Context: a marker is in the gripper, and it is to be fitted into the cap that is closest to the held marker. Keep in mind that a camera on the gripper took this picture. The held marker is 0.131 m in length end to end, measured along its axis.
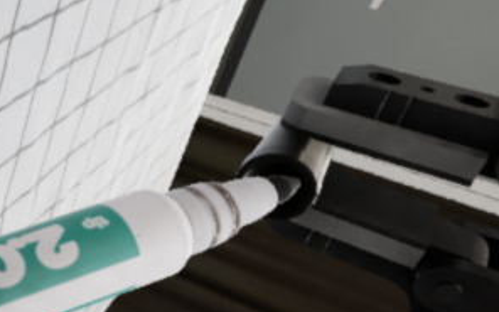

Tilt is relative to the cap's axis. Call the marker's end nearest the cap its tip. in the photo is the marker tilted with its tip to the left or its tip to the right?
right

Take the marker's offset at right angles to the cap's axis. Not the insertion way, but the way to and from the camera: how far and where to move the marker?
15.2 mm farther from the camera

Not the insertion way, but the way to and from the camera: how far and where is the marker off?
15.2 mm too close to the camera

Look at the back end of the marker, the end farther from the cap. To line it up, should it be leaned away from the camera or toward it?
Toward it

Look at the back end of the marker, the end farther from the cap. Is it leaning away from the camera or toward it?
Away

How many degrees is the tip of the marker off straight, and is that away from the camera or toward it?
13°, toward the camera

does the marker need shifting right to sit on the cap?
no
